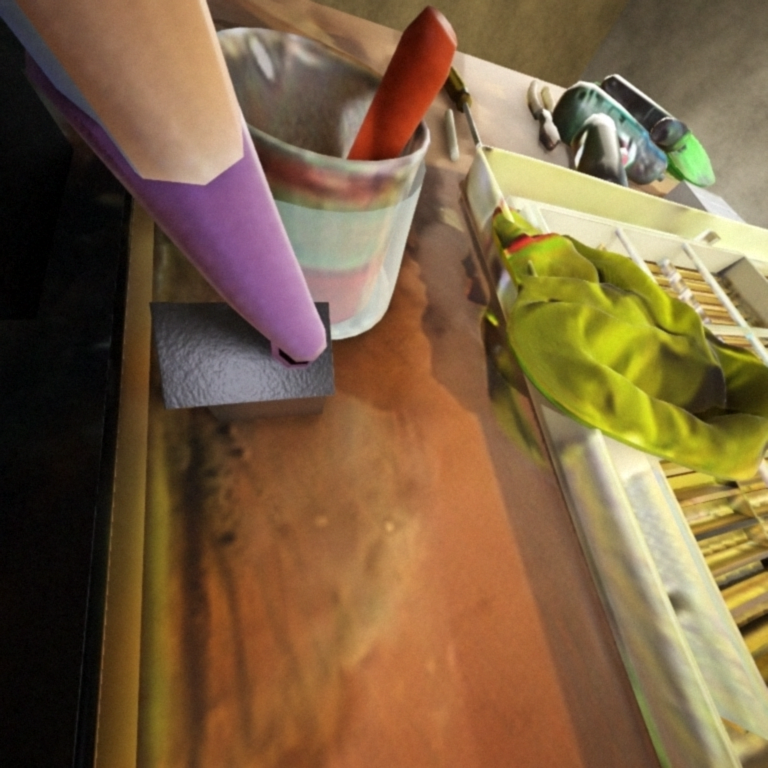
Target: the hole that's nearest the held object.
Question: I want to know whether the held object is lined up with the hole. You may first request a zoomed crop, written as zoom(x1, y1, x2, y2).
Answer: zoom(210, 250, 380, 420)
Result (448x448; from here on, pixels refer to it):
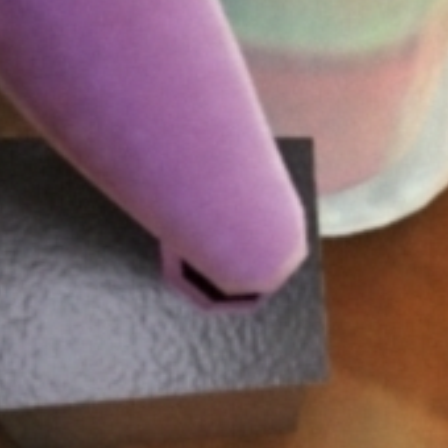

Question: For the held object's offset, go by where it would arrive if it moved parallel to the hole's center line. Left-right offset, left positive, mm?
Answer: -3 mm

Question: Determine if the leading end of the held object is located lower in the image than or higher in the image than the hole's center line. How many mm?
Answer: higher, 1 mm

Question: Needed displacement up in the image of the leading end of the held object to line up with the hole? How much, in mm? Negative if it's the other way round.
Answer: -1

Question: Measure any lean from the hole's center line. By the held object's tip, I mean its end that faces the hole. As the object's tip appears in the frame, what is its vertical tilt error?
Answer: Tip tilted down

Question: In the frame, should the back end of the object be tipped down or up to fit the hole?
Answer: down
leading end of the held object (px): (247, 237)
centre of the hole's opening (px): (224, 249)
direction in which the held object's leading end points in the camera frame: [-0.08, 0.12, 0.99]
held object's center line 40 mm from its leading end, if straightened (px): (237, 204)
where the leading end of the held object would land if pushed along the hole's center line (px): (248, 238)
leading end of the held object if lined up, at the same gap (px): (223, 249)
